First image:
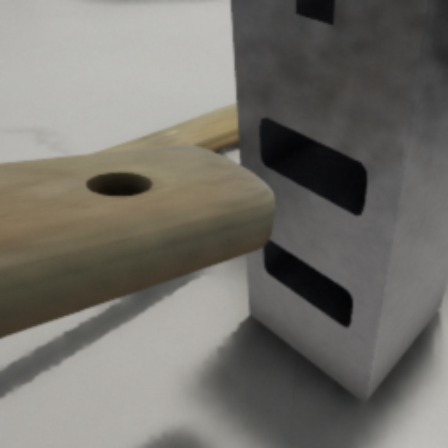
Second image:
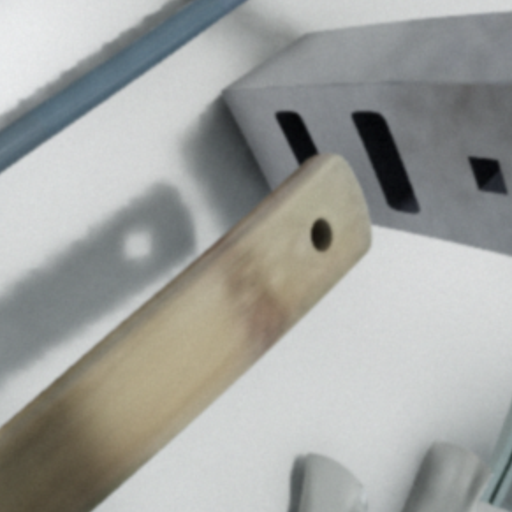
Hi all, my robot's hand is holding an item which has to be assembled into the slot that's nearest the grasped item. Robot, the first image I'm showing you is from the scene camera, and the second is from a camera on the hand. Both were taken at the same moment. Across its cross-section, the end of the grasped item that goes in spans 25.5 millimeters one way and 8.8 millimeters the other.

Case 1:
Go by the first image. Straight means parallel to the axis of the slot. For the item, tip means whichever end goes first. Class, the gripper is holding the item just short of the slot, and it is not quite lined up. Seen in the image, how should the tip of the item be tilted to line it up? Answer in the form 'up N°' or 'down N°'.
up 12°
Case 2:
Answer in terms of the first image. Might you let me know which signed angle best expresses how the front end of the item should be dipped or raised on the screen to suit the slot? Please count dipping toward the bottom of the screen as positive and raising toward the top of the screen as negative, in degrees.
-12°
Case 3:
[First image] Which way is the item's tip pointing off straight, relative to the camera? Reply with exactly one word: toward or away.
away
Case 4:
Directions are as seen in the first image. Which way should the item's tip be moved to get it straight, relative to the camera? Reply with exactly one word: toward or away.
toward
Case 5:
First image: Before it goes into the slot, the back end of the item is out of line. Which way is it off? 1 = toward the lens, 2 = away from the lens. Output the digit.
1
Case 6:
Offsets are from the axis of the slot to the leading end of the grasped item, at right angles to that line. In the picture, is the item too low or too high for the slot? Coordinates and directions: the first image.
It's too high in the picture.
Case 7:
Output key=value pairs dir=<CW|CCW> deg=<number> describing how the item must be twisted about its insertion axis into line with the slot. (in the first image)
dir=CW deg=2
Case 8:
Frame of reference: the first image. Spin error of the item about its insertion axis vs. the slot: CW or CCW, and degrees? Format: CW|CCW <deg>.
CCW 2
